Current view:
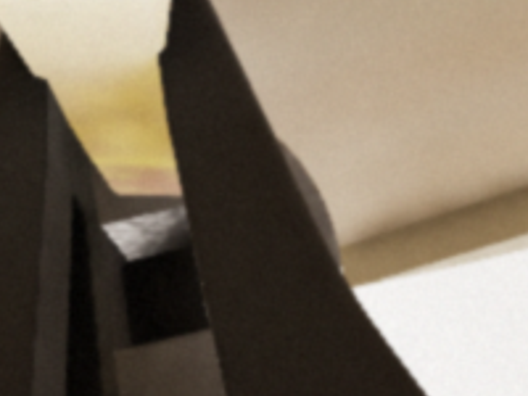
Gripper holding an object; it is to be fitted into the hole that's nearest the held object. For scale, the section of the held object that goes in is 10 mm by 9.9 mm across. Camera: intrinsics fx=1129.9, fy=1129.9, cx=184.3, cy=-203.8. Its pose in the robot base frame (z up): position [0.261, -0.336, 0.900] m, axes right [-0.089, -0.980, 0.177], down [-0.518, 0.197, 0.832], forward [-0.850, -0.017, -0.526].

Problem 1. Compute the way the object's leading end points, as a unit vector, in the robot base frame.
[-1.00, -0.01, 0.06]

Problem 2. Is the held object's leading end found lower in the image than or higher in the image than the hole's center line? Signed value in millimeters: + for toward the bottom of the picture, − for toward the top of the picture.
-8.7

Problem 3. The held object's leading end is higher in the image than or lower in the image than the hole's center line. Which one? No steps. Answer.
higher

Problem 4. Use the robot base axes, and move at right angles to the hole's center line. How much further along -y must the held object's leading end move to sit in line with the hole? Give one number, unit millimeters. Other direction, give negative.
-4.2

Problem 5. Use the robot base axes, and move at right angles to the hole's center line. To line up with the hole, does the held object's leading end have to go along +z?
yes

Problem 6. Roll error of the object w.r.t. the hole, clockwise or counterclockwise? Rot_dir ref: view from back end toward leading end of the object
clockwise

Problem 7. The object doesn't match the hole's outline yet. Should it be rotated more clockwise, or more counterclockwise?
It should be rotated more counterclockwise.

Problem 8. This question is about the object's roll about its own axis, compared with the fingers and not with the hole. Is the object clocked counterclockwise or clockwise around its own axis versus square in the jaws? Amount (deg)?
12 degrees clockwise

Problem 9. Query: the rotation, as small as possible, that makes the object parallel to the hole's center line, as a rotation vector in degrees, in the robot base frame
[0, -3, -1]

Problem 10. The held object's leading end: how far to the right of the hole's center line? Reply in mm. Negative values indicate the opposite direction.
+2.7
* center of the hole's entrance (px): (157, 275)
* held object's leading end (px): (162, 149)
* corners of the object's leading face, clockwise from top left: (123, 101), (206, 101), (203, 199), (116, 198)
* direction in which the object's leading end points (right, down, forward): [0.11, 0.56, 0.82]
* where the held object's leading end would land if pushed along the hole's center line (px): (181, 194)
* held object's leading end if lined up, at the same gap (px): (133, 240)
